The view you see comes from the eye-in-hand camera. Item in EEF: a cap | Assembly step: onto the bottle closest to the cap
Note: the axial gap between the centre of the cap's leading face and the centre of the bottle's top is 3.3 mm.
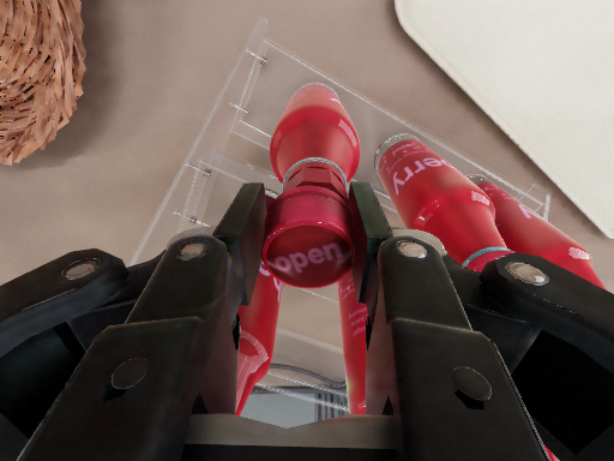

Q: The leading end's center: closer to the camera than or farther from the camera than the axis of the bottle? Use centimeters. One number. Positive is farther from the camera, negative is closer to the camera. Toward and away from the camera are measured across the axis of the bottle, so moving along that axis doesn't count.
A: 0.3
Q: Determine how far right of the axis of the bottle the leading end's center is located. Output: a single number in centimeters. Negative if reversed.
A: -0.2
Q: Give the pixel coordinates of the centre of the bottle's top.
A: [314, 212]
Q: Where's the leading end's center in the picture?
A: [308, 224]
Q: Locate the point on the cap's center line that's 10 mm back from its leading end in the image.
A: [308, 242]
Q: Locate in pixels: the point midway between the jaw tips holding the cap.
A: [309, 212]
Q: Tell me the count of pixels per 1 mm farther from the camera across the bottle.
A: 2.5
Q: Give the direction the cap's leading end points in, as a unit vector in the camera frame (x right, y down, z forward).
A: [0.01, -0.60, 0.80]
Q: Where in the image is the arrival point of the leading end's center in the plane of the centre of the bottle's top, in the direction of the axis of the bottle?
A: [309, 219]
